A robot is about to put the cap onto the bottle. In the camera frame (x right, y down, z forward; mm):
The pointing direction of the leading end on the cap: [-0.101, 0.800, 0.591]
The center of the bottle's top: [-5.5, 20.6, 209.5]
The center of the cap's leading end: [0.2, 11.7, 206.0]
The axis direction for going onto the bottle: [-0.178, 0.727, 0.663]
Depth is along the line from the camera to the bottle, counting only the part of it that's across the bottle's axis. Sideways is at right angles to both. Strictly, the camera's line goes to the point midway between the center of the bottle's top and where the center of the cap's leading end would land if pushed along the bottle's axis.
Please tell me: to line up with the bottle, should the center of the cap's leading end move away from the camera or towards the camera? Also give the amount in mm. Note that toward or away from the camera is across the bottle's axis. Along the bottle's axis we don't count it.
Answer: towards, 4.1 mm
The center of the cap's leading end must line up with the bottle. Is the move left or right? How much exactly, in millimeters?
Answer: left, 3.4 mm
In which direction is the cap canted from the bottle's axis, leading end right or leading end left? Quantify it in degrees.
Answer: right, 5°
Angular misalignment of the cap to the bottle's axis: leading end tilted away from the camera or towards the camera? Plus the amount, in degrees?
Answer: towards, 5°
